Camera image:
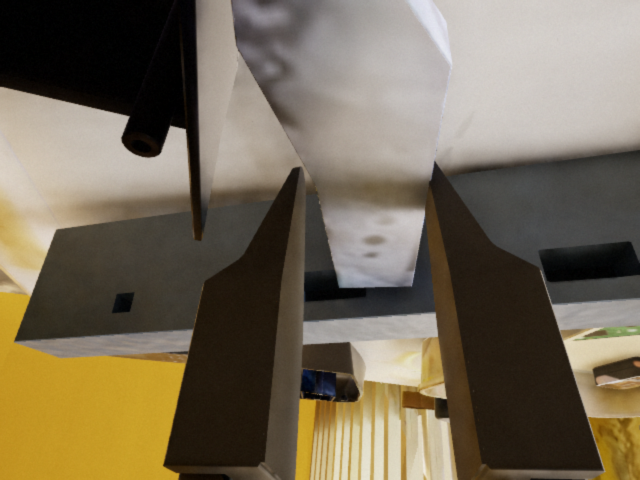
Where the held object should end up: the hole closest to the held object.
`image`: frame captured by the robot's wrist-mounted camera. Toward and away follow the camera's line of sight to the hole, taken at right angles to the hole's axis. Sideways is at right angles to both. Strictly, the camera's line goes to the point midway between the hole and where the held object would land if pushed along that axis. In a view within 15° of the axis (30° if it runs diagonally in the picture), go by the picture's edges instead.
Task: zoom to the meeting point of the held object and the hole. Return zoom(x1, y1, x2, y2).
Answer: zoom(240, 120, 510, 390)
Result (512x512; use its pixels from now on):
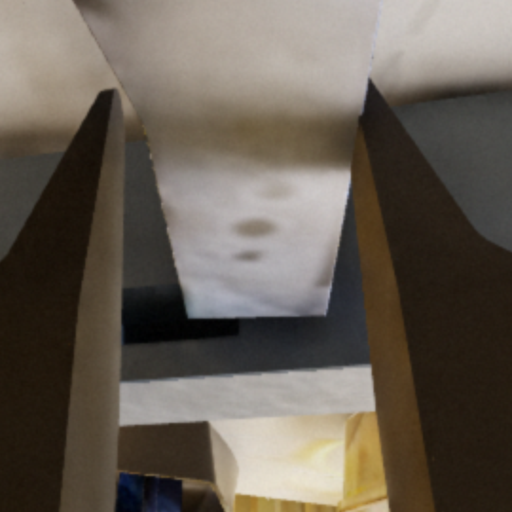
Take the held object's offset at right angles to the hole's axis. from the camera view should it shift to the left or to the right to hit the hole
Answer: to the left
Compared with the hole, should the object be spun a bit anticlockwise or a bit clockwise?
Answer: anticlockwise
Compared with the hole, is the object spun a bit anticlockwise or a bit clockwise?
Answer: clockwise
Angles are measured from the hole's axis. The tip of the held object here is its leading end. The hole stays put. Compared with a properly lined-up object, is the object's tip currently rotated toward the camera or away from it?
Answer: The tip is rotated 5° away from the camera.
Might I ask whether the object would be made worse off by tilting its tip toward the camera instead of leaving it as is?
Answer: No
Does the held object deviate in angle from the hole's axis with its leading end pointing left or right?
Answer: Left
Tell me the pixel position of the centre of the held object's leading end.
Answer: (254, 293)
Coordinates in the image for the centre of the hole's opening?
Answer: (166, 312)
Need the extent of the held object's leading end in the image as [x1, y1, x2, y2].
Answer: [186, 266, 326, 320]
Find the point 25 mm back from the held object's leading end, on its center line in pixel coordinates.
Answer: (247, 228)
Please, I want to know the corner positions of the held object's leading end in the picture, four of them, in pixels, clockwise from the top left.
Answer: (187, 270), (323, 266), (326, 317), (186, 320)
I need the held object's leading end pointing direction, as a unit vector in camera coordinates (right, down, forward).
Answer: [0.15, 0.44, 0.89]
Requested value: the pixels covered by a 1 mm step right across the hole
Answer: 5.7
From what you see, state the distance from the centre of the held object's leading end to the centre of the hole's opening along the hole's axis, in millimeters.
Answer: 2 mm
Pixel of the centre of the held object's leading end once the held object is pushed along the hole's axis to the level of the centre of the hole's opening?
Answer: (256, 298)
